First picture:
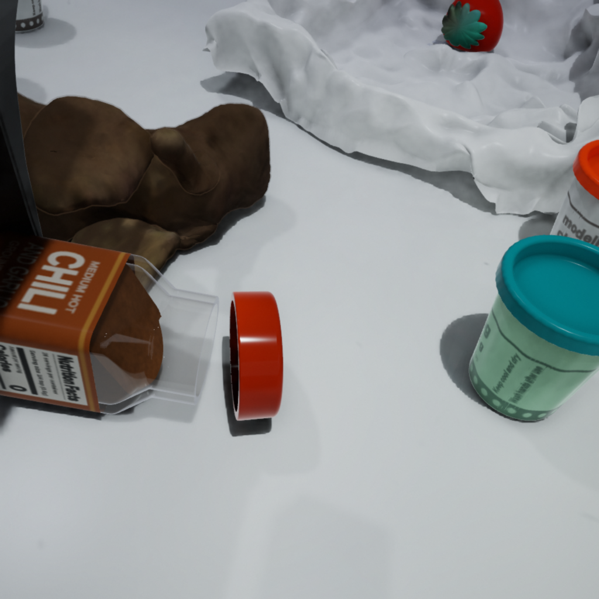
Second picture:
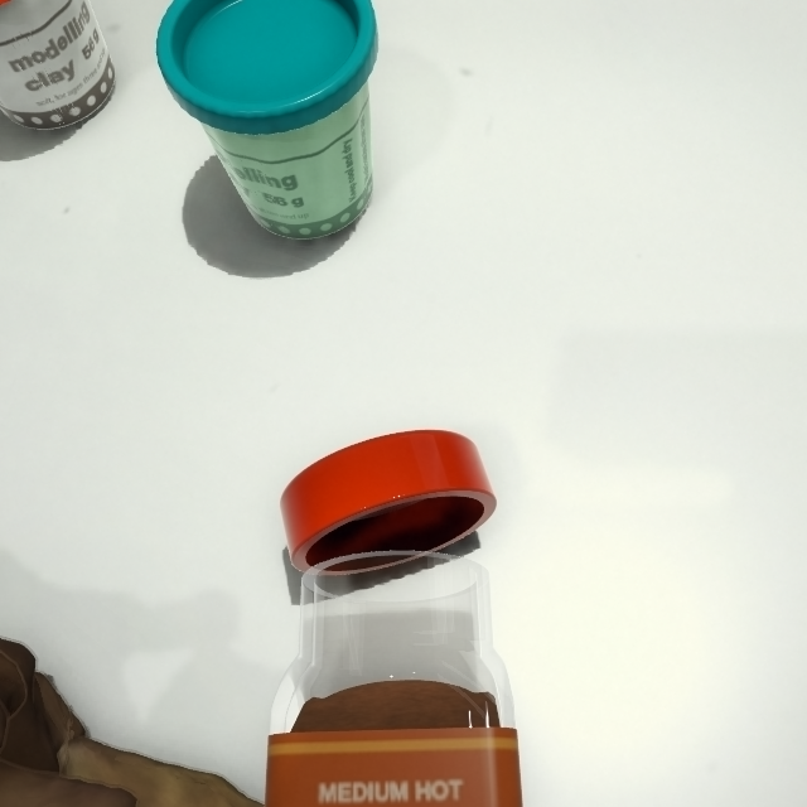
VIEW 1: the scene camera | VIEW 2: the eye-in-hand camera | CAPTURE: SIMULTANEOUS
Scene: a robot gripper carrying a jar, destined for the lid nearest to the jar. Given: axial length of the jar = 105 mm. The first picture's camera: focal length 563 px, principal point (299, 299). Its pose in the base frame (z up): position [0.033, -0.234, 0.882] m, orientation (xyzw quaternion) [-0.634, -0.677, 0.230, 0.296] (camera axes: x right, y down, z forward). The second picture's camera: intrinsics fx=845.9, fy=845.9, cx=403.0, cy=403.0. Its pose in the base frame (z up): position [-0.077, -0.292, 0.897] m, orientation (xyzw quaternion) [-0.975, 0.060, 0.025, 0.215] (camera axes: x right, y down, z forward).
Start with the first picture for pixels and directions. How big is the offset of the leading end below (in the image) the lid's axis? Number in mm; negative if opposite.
-2
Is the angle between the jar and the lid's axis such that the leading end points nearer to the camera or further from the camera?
Nearer
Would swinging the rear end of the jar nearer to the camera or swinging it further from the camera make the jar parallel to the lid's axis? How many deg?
6.8° nearer
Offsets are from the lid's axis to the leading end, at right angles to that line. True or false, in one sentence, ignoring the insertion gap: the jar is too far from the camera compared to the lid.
True, it is too far from the camera.
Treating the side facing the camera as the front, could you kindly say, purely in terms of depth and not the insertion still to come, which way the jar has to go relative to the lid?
Toward the front
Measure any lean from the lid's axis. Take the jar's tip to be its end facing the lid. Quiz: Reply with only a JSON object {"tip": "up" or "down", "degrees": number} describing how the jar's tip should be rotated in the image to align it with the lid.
{"tip": "up", "degrees": 13.3}
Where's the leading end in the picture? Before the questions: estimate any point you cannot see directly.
(207, 350)
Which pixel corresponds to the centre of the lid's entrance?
(234, 355)
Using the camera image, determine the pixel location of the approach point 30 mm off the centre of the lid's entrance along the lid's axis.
(144, 360)
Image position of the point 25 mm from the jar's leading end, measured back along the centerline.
(135, 336)
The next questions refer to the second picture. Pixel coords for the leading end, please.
(395, 578)
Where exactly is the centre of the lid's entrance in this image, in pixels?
(395, 535)
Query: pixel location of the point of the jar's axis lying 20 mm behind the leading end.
(397, 681)
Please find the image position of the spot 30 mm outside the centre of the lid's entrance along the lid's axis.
(437, 680)
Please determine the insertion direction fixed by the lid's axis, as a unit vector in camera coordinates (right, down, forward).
[-0.27, -0.87, 0.42]
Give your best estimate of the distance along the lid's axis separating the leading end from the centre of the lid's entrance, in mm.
9
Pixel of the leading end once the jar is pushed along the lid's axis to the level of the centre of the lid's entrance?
(384, 537)
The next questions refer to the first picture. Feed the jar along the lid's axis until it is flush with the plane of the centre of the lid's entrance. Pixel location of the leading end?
(234, 349)
